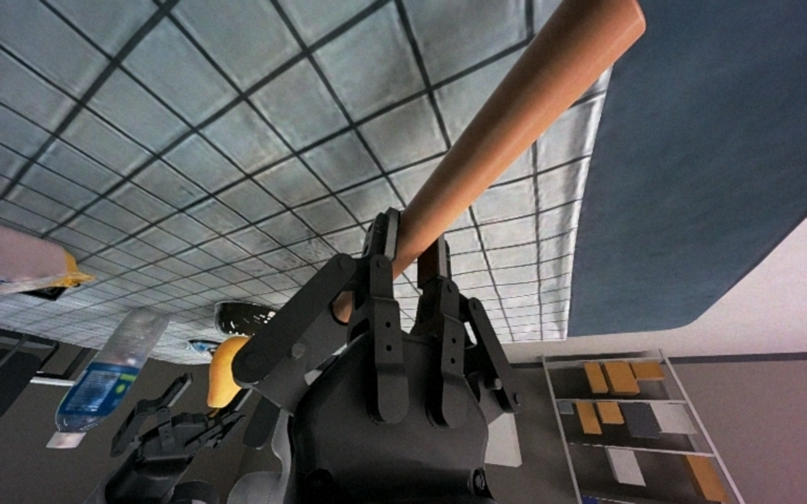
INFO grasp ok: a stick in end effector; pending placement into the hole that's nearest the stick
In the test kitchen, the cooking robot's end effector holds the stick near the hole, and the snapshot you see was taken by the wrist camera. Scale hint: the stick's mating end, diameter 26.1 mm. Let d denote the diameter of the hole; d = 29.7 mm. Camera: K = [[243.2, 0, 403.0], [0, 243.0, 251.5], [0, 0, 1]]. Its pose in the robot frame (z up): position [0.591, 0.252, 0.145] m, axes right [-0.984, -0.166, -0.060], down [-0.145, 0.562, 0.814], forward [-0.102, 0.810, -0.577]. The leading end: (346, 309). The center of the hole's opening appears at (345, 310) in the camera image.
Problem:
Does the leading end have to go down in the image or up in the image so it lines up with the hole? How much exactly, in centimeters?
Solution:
0.0 cm
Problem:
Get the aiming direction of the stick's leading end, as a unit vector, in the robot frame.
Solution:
[0.35, 0.93, 0.09]
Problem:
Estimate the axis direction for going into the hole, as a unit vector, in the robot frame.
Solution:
[0.35, 0.94, 0.00]
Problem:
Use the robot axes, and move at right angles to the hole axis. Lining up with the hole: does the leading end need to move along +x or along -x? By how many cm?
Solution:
-x, 0.1 cm
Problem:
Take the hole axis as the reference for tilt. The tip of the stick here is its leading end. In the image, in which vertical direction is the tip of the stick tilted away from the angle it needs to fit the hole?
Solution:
Down
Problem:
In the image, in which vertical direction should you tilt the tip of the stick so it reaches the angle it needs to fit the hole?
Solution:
Up
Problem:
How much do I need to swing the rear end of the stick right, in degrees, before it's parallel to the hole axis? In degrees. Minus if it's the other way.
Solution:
0
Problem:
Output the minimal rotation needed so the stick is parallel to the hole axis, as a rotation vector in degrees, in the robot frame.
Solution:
[-5, 2, 0]
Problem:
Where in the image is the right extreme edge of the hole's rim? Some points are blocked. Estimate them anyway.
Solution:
(360, 313)
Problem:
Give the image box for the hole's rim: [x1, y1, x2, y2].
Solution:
[330, 296, 360, 326]
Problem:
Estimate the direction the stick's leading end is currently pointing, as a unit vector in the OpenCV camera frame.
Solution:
[-0.50, 0.55, 0.67]
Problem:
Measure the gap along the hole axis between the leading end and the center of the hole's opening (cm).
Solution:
0.3 cm
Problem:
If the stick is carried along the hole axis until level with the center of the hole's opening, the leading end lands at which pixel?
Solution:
(345, 310)
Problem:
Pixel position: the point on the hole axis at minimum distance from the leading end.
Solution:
(346, 309)
